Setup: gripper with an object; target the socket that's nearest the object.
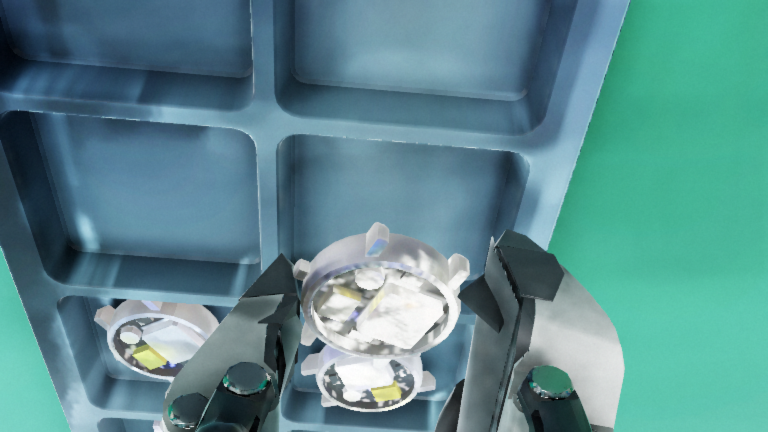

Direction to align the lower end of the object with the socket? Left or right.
Right
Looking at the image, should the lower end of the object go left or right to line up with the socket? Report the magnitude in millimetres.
2.9 mm right
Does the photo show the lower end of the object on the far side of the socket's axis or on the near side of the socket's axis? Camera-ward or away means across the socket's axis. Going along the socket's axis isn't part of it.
Near side
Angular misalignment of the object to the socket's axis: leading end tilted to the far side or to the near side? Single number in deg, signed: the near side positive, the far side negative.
1.5
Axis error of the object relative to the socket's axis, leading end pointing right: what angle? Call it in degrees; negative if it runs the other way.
0.4
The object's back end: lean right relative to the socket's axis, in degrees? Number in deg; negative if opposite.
-0.4
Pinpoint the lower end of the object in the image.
(381, 282)
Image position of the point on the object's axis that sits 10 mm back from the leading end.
(380, 315)
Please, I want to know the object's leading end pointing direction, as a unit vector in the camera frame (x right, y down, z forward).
[0.03, -0.69, 0.73]
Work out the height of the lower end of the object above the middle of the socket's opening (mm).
25.3
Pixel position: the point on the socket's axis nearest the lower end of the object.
(392, 304)
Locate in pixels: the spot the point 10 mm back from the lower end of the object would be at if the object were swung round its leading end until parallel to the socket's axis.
(380, 314)
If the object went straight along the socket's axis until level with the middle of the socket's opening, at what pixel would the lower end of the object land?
(383, 212)
